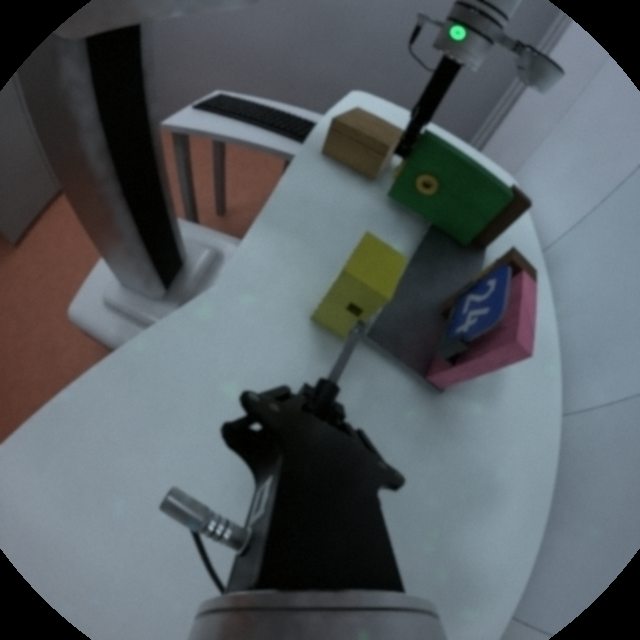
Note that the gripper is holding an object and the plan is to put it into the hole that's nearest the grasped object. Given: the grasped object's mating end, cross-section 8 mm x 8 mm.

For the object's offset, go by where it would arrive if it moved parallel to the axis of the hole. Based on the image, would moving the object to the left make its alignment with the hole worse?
No

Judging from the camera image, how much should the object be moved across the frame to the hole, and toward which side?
9 mm toward the left

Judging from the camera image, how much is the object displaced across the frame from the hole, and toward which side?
9 mm toward the right

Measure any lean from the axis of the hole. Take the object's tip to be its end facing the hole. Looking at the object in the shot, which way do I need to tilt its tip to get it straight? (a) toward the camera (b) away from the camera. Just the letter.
a

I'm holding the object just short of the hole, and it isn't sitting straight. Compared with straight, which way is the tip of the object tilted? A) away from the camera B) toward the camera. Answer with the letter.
A

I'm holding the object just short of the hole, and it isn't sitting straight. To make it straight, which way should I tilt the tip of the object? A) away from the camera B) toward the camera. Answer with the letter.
B
